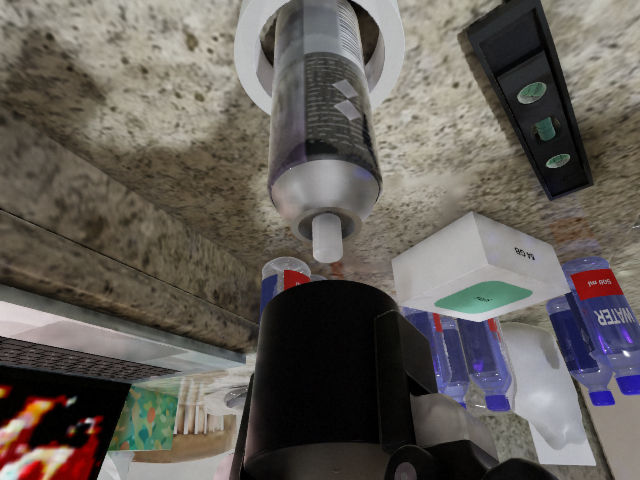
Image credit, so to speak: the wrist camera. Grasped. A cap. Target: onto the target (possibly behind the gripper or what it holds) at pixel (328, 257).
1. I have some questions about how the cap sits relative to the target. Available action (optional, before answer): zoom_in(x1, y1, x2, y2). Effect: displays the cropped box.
zoom_in(160, 230, 400, 470)
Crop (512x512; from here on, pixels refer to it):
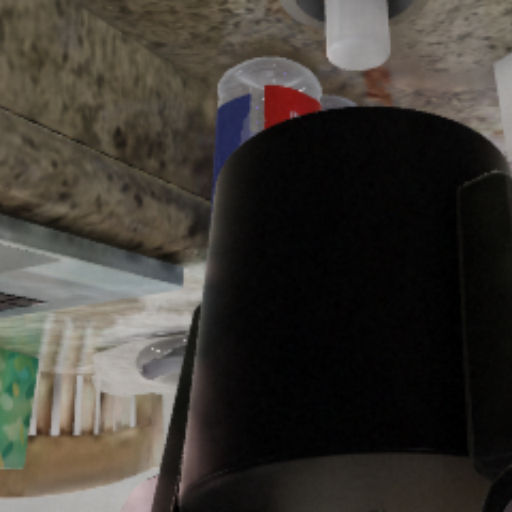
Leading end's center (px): [364, 197]
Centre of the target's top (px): [358, 58]
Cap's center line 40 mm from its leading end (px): [374, 452]
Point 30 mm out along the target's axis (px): [366, 218]
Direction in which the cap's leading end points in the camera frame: [-0.01, -0.70, 0.71]
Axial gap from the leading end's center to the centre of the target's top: 25.5 mm
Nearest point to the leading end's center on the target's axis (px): [365, 191]
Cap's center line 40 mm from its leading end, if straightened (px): [376, 464]
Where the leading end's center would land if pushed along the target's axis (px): [357, 66]

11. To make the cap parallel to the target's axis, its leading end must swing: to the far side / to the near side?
Near side

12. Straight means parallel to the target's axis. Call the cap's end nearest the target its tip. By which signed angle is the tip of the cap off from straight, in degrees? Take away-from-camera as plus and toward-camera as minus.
+15.0°

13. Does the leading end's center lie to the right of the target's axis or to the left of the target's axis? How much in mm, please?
Left, 0.2 mm

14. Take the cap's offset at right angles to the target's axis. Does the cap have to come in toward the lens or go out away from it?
in
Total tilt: 15.0 degrees
